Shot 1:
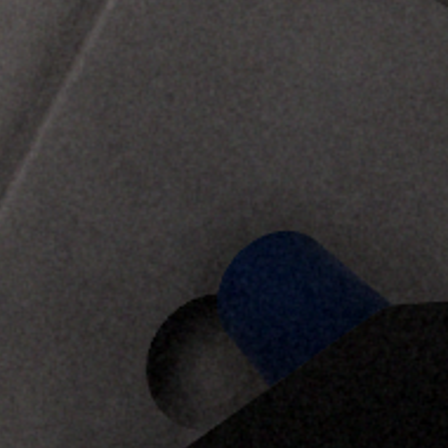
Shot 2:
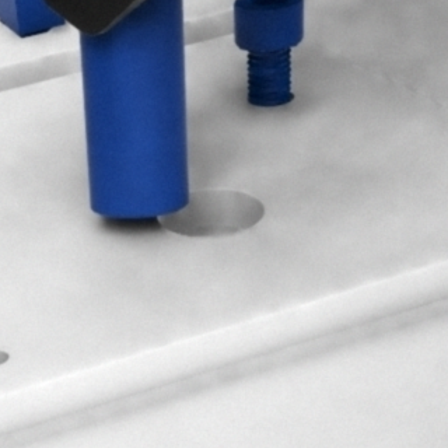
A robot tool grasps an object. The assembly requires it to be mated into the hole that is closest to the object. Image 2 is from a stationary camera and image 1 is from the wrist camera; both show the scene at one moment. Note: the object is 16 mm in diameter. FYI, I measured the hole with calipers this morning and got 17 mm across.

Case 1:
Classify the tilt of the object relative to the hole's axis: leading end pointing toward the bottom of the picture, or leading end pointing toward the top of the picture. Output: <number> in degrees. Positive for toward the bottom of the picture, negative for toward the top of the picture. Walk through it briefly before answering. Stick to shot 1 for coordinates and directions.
Leading end at (274, 289)
10 mm back along its center line: (310, 325)
If it were straight, that would be at (301, 311)
The difference has a component of 15.6 px toward the bottom of the picture
At about 8.54 px/mm, that's 15.6 / 8.54 = 1.8 mm
Its back end leans asin(1.8 / 10) = 10° that way, so its leading end points toward the top of the picture
Answer: -10

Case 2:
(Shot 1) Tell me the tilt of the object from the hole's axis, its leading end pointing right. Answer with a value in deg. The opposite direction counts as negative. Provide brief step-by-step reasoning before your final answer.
Leading end at (274, 289)
10 mm back along its center line: (310, 325)
If it were straight, that would be at (301, 311)
The difference has a component of 9.7 px right
At about 8.14 px/mm, that's 9.7 / 8.14 = 1.2 mm
Its back end leans asin(1.2 / 10) = 7° that way, so its leading end points left
Answer: -7

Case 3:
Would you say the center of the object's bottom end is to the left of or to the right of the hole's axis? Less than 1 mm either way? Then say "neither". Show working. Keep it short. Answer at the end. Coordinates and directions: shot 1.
Leading end at (274, 289), hole at (215, 362)
Gap along the axis ≈ 3.5 mm
Pushed straight in, it lands at (266, 282)
Its miss has a component of 51.9 px right
Scale that way ≈ 7.59 px/mm
Offset = 51.9 / 7.59 = 6.8 mm
Answer: right

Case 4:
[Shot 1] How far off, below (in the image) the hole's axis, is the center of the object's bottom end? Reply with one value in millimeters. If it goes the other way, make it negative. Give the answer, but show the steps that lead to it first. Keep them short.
Leading end at (274, 289), hole at (215, 362)
Gap along the axis ≈ 3.5 mm
Pushed straight in, it lands at (266, 282)
Its miss has a component of 74.9 px toward the top of the picture
Scale that way ≈ 7.79 px/mm
Offset = 74.9 / 7.79 = 9.6 mm
Answer: -9.6

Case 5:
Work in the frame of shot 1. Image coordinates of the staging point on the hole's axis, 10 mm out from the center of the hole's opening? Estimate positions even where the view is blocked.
(236, 390)

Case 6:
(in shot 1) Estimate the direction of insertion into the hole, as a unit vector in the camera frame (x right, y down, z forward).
[-0.32, -0.02, 0.95]

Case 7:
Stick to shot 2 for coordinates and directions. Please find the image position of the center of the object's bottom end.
(139, 206)

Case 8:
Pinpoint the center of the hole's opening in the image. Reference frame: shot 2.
(210, 211)

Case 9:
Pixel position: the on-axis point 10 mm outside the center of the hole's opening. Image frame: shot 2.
(208, 155)

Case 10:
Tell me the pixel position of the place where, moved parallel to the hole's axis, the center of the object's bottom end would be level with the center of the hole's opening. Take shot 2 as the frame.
(141, 225)

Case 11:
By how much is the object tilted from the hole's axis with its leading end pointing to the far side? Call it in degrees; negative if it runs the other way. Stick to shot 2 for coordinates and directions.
-13

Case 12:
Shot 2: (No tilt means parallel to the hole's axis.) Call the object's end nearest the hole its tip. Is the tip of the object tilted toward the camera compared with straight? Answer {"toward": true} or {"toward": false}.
{"toward": true}
